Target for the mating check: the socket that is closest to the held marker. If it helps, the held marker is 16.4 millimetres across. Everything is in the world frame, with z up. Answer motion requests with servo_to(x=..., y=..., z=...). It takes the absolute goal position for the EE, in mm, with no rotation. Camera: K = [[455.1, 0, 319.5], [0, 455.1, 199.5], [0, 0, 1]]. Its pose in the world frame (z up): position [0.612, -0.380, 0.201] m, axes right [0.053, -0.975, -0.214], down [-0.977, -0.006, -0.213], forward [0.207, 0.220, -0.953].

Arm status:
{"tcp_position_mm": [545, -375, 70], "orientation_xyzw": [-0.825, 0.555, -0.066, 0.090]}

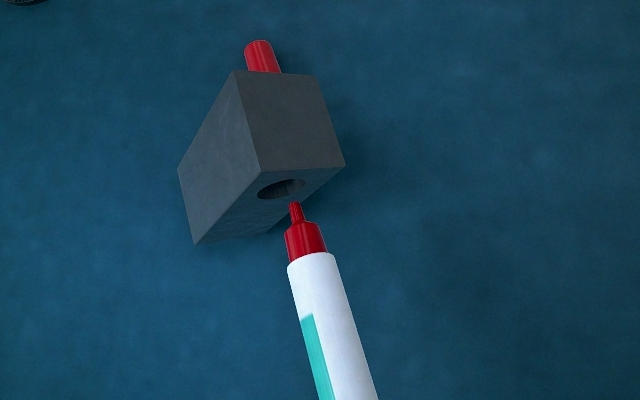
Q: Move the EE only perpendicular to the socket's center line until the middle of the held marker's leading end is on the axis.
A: servo_to(x=544, y=-372, z=71)
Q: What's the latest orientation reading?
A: [-0.825, 0.555, -0.066, 0.090]
